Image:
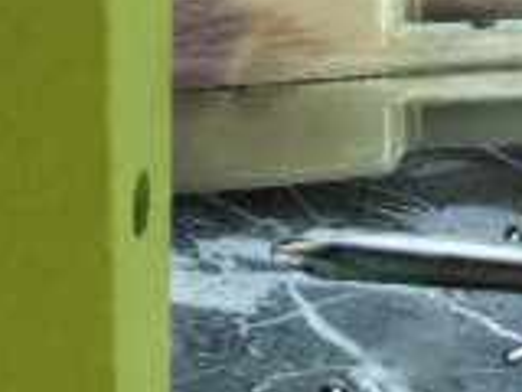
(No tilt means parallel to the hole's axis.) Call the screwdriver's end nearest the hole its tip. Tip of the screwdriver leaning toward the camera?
Yes
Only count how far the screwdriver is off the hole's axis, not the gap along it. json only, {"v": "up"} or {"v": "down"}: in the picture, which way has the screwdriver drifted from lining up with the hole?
{"v": "down"}
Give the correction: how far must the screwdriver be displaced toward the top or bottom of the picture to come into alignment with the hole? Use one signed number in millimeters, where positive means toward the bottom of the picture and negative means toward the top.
-3.5 mm
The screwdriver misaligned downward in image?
Yes
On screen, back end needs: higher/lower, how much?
Lower, 2°
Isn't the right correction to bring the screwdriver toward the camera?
No
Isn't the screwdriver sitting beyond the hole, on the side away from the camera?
No
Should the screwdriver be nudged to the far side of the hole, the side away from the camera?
Yes
